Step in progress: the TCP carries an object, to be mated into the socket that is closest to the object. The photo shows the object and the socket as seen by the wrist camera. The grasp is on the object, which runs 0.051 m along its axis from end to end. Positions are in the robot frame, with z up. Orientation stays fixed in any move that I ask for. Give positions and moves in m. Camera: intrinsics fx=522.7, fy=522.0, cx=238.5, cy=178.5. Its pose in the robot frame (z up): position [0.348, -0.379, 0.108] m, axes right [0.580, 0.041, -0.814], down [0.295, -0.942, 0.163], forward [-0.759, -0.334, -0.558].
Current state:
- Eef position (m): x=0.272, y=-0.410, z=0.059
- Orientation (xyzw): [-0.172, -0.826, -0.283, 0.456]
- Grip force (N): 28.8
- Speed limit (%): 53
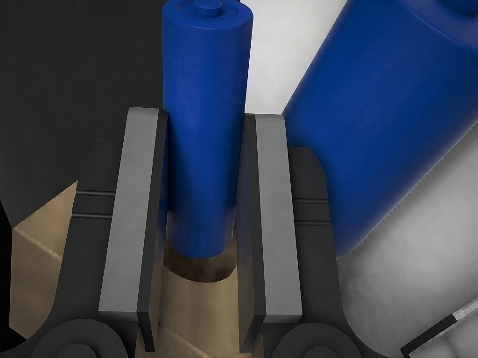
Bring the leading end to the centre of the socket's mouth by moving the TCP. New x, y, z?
x=0.271, y=-0.413, z=0.059
